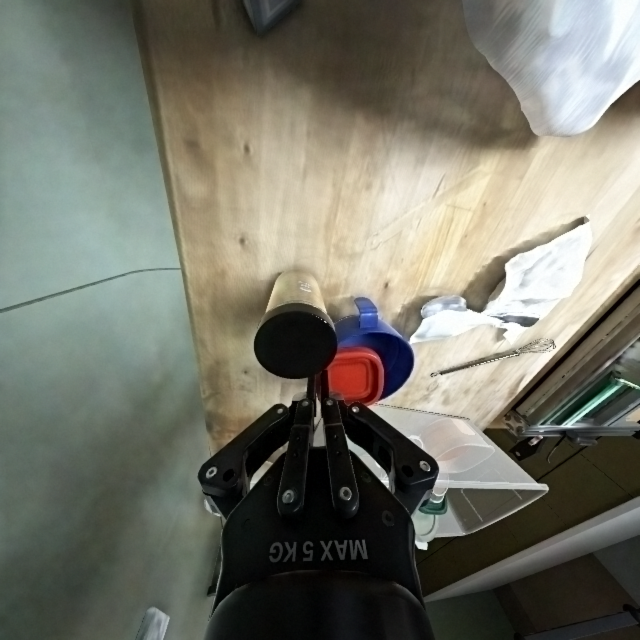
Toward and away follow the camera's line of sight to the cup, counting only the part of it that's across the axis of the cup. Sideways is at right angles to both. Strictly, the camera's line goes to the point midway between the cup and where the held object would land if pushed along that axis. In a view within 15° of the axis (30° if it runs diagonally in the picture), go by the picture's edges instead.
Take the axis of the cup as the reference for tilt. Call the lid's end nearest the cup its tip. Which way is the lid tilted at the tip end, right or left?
Right

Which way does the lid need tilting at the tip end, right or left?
Left

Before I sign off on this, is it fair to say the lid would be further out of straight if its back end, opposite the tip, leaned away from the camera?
No

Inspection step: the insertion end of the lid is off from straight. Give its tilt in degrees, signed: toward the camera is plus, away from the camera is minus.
-10°

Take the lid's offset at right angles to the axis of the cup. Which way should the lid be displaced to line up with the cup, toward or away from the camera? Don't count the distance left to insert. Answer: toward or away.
away

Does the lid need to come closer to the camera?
No.

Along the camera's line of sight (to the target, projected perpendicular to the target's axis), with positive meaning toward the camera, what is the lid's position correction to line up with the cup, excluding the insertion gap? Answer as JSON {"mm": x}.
{"mm": -12}

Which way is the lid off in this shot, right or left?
It's off to the left.

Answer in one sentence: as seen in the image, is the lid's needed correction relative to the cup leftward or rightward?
Its needed correction is rightward.

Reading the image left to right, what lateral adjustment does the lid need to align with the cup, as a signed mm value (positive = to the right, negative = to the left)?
+21 mm
